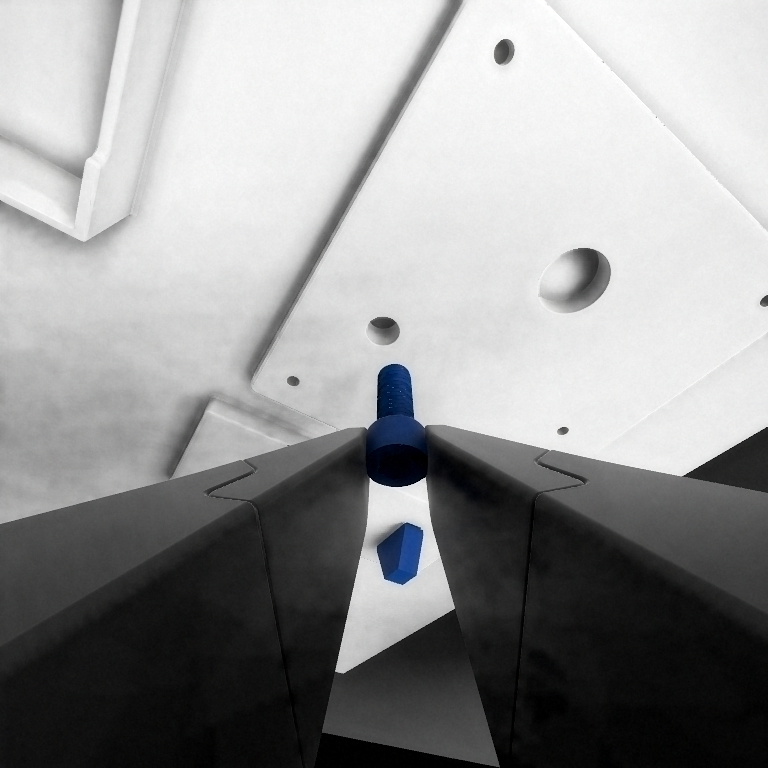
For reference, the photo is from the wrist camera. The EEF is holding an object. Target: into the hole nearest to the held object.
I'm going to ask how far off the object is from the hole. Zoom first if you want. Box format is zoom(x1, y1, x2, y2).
zoom(260, 280, 470, 490)
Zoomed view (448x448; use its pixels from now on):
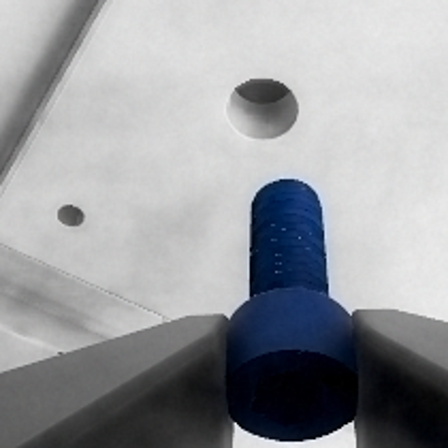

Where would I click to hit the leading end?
[286, 207]

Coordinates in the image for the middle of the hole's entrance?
[261, 110]

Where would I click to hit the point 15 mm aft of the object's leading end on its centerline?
[289, 298]

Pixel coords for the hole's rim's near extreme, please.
[261, 79]

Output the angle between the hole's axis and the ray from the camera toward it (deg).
31

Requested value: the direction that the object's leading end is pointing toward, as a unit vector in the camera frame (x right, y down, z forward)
[0.00, -0.62, 0.79]

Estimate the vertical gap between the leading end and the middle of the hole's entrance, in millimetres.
17.0

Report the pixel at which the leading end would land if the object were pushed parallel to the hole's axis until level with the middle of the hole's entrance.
[284, 127]

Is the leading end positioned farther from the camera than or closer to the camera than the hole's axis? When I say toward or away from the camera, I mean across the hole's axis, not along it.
Farther

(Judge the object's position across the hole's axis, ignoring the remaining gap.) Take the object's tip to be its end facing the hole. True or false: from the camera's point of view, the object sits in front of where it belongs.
False

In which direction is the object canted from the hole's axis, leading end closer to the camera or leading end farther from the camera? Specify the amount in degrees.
0°
